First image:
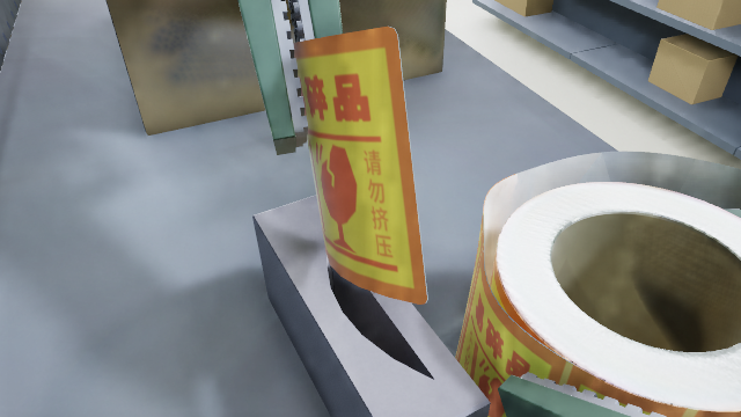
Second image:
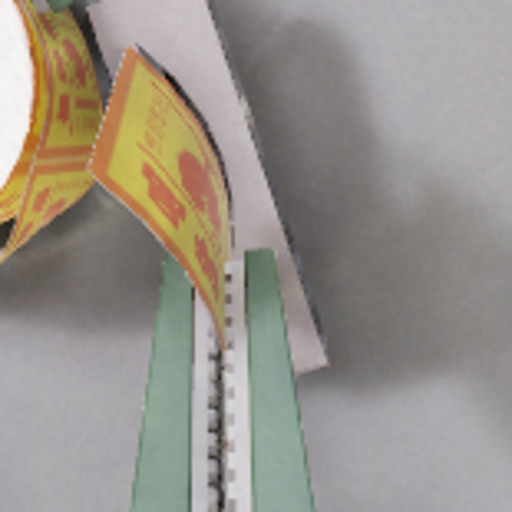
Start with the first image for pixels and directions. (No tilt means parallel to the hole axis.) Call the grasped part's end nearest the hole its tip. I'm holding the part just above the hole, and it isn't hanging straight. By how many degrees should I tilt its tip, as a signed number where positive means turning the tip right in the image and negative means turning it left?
-5.3°
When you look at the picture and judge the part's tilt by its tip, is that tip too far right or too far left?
The tip is too far right.
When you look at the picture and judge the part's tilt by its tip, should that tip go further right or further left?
The tip should go further left.
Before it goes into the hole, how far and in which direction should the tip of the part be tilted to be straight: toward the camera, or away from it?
22.3° away from the camera
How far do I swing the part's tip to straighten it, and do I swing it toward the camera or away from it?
22.3°, away from the camera
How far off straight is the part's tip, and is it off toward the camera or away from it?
22.3°, toward the camera
